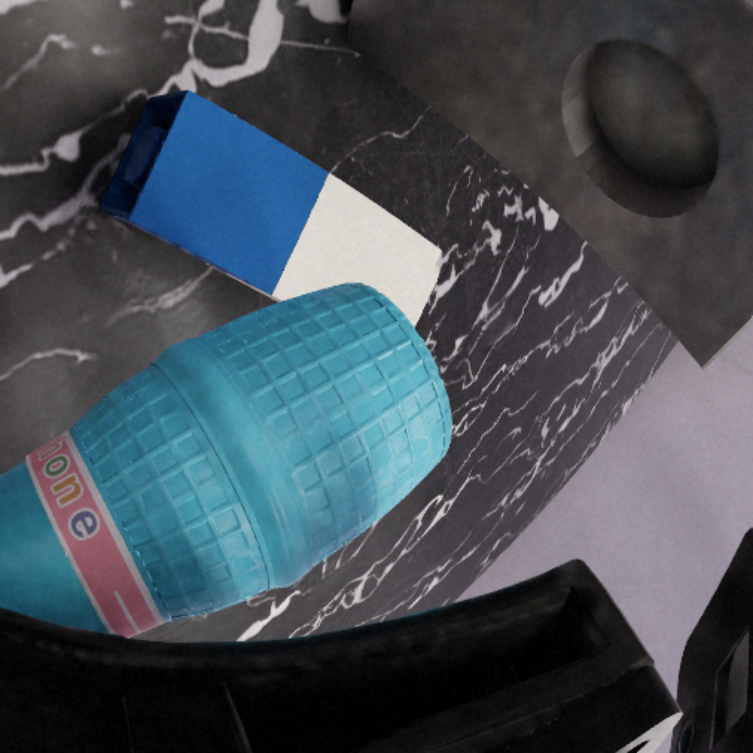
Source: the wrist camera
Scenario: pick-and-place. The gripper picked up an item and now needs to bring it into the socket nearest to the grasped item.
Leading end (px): (400,367)
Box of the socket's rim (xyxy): [561, 38, 718, 218]
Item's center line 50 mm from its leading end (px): (164,501)
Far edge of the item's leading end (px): (375,389)
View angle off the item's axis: 67°

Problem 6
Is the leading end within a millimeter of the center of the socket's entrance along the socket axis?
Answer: No
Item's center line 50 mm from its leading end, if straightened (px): (192,528)
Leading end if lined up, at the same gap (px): (427,321)
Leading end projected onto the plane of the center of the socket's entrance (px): (613,173)

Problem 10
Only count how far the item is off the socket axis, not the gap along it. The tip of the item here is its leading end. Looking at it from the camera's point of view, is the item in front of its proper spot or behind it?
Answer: behind

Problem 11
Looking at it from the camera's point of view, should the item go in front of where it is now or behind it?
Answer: front

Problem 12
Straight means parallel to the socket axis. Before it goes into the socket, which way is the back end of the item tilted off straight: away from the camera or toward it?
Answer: The back end is tilted 11° away from the camera.

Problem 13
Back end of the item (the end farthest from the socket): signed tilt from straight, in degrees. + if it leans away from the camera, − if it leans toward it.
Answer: 11°
